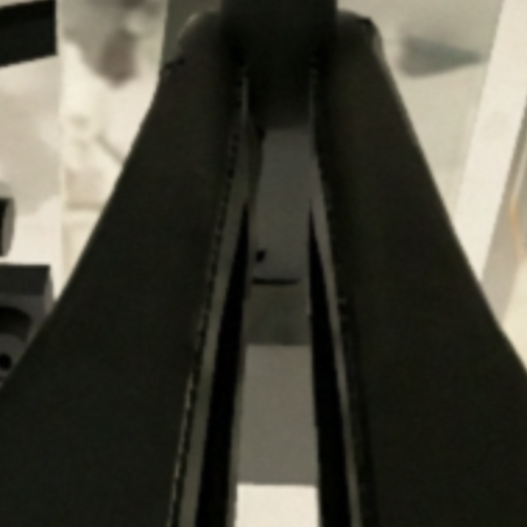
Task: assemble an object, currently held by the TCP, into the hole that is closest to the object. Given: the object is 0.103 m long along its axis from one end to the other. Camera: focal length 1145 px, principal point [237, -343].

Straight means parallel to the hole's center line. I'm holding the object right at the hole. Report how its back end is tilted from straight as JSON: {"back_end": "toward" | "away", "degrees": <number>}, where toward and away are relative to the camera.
{"back_end": "toward", "degrees": 17}

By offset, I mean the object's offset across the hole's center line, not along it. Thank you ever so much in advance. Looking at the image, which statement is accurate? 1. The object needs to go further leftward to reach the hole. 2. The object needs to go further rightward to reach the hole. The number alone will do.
1

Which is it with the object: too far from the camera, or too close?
Too close to the camera, 1.8 mm.

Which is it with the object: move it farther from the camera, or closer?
Move it farther from the camera, 1.8 mm.
